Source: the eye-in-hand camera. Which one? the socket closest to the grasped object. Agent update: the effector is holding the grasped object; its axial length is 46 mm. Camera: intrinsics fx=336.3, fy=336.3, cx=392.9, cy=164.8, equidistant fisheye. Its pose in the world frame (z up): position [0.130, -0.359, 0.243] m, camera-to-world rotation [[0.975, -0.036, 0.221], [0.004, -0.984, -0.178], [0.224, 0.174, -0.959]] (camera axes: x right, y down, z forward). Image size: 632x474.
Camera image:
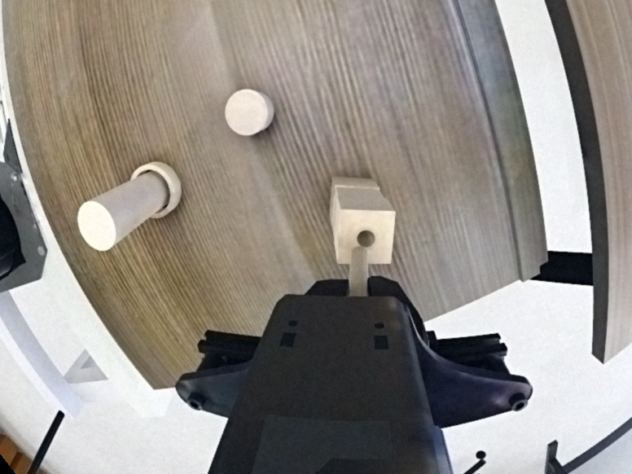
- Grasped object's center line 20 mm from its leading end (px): (358, 274)
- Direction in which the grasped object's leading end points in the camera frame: [-0.08, -0.26, 0.96]
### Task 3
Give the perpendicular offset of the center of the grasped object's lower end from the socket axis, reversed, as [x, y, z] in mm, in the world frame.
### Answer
[4.0, 6.5, 0.0]
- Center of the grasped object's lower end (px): (359, 253)
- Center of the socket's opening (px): (366, 238)
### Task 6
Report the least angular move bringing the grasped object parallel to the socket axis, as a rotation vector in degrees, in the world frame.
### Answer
[-5, 8, 0]
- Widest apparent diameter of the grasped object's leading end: 17 px
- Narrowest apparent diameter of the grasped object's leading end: 14 px
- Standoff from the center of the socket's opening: 3 mm
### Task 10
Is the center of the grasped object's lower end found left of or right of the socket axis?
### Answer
Left
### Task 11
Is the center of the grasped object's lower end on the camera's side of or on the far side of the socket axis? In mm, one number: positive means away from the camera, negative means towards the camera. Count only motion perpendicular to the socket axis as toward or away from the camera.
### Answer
+5
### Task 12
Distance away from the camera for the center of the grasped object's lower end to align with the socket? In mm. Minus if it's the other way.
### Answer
-5
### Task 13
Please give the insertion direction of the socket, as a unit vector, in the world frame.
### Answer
[0.00, 0.00, -1.00]
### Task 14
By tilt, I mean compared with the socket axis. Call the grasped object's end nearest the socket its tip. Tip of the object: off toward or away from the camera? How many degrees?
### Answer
Toward, 2.3°
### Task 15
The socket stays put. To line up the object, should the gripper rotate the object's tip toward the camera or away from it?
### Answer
Rotate the tip 2.3° away from the camera.
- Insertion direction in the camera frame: [-0.22, -0.17, 0.96]
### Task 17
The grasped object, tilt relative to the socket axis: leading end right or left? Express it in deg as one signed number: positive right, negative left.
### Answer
+9.3
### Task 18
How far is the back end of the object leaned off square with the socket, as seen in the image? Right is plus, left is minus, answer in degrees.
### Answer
-9.3°
